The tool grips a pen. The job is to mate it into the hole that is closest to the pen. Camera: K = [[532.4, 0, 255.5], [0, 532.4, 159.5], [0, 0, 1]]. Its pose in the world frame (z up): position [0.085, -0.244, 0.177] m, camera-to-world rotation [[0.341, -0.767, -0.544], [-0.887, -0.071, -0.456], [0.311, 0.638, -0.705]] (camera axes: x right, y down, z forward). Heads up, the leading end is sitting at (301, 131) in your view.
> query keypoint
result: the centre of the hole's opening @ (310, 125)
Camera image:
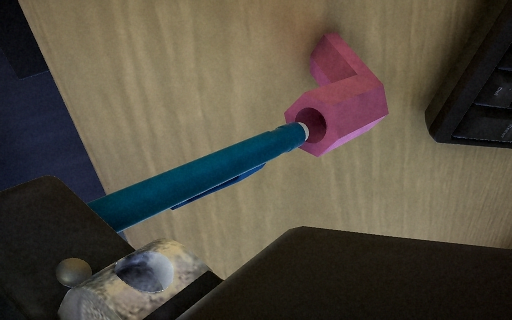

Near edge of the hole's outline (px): (324, 119)
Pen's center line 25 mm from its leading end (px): (254, 151)
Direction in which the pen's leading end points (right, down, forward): [0.59, -0.27, 0.76]
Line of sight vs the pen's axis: 35°
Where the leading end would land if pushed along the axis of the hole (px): (304, 130)
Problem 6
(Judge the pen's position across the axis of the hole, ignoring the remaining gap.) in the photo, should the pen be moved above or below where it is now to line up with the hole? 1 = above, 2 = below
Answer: 1
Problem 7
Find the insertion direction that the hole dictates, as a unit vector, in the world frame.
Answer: [0.00, -0.85, -0.52]
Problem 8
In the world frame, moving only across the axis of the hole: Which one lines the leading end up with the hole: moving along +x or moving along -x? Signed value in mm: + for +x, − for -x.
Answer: 2.5
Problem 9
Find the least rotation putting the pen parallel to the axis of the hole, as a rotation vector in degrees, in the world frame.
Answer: [0, 0, 0]
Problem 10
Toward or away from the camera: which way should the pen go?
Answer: Toward the camera
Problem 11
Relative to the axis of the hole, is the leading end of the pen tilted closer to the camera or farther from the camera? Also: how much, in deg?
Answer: 0°
